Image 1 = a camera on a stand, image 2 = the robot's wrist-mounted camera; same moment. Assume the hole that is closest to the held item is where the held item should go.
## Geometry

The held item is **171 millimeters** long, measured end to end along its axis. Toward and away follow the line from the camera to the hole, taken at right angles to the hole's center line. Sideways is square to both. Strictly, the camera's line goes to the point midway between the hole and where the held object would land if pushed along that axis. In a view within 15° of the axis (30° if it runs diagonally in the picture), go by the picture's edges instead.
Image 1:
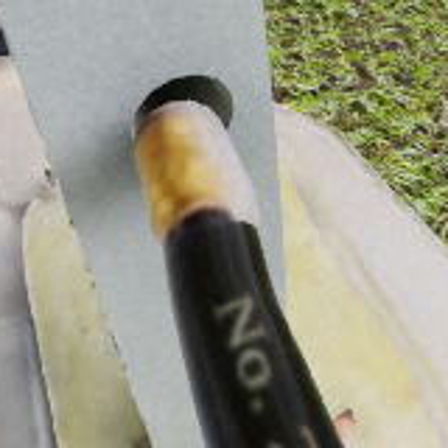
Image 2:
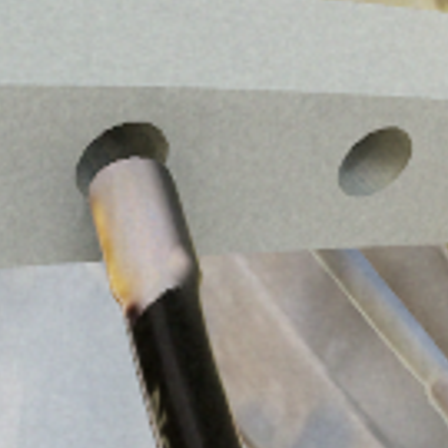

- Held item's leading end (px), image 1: (177, 141)
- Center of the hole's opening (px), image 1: (183, 121)
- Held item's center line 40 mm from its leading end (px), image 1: (272, 372)
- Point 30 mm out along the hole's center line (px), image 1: (287, 290)
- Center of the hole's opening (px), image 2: (122, 163)
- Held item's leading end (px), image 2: (129, 185)
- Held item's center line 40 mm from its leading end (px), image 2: (204, 418)
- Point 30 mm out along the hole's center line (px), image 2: (222, 307)
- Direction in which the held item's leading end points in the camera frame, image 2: [-0.25, -0.80, 0.55]
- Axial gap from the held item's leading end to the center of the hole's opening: 2 mm
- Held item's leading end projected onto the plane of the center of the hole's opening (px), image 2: (122, 174)
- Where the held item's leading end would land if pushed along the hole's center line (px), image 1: (170, 130)
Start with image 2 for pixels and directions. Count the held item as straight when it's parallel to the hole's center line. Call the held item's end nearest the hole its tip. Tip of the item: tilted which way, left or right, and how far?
12° to the right
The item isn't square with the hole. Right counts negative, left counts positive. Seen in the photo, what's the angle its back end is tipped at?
12°
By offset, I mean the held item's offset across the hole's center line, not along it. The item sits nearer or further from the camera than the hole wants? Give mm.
Further, 2 mm.
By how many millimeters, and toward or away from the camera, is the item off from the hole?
2 mm away from the camera.
